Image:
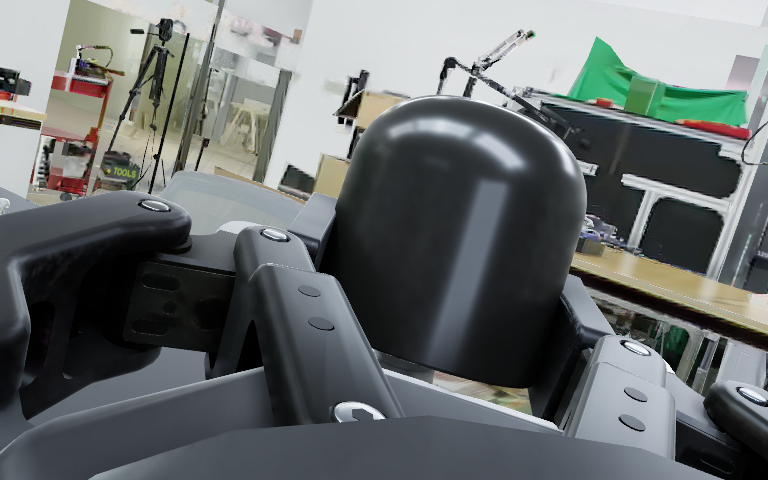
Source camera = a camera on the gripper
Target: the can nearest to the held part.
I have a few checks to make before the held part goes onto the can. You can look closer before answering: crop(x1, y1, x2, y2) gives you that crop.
crop(210, 30, 660, 480)
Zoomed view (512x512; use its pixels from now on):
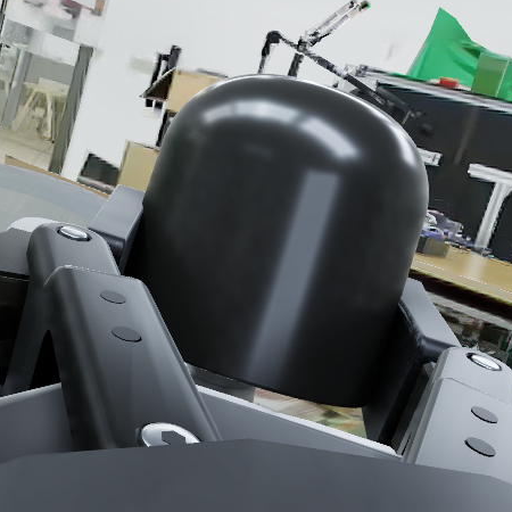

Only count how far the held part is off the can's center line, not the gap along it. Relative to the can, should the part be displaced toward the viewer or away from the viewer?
Away from the viewer

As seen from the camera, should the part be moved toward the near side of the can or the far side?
far

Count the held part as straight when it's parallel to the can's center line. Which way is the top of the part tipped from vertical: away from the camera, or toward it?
away

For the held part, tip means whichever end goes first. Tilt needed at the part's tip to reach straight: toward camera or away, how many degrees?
Away, 8°

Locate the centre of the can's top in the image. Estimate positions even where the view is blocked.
[216, 373]

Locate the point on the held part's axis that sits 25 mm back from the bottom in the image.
[274, 233]

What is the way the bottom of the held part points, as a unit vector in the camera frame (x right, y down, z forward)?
[-0.30, 0.95, 0.01]

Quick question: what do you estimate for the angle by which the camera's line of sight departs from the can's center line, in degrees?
73

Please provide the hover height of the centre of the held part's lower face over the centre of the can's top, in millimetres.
5

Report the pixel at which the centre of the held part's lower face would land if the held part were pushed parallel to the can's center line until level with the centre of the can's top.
[227, 381]
